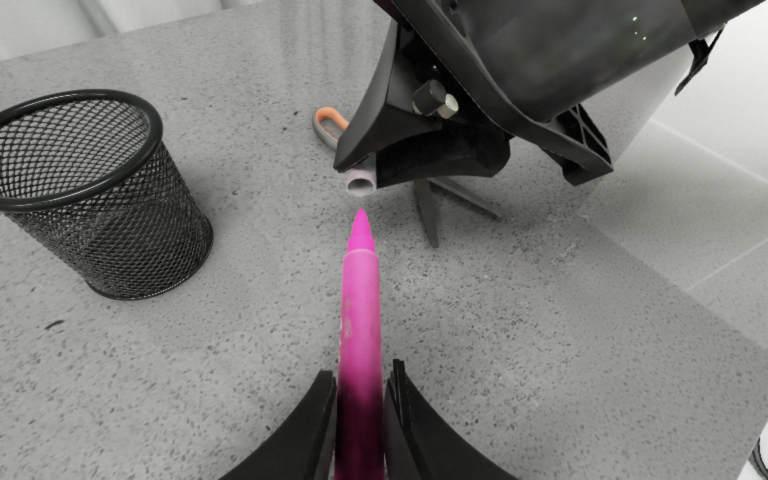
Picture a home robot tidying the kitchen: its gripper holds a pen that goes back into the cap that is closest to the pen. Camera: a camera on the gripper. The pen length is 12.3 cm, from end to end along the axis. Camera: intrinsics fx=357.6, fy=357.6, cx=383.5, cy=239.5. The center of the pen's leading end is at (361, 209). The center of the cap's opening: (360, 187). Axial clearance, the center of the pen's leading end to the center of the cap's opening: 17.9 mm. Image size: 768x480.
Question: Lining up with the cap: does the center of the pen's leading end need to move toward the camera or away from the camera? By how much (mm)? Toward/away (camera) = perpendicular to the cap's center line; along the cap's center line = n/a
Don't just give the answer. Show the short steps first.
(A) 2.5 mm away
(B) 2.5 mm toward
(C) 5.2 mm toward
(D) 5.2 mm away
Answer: Leading end at (361, 209), cap at (360, 187)
Gap along the axis ≈ 17.9 mm
Pushed straight in, it lands at (361, 179)
Its miss has a component of 7.3 px toward the camera
Scale that way ≈ 1.41 px/mm
Offset = 7.3 / 1.41 = 5.2 mm
Answer: D

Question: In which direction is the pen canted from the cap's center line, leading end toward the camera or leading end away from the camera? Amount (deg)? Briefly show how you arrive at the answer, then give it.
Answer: Leading end at (361, 209)
50 mm back along its center line: (360, 316)
If it were straight, that would be at (360, 315)
The difference has a component of 0.7 px away from the camera
At about 0.99 px/mm, that's 0.7 / 0.99 = 0.7 mm
Its rear end leans asin(0.7 / 50) = 1° that way, so its leading end points toward the camera
Answer: 1° toward
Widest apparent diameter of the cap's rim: 25 px
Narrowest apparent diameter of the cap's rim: 17 px
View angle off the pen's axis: 53°
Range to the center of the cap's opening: 17.7 cm
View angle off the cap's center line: 48°
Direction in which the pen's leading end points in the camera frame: [-0.03, -0.84, 0.54]
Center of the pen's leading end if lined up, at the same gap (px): (360, 216)
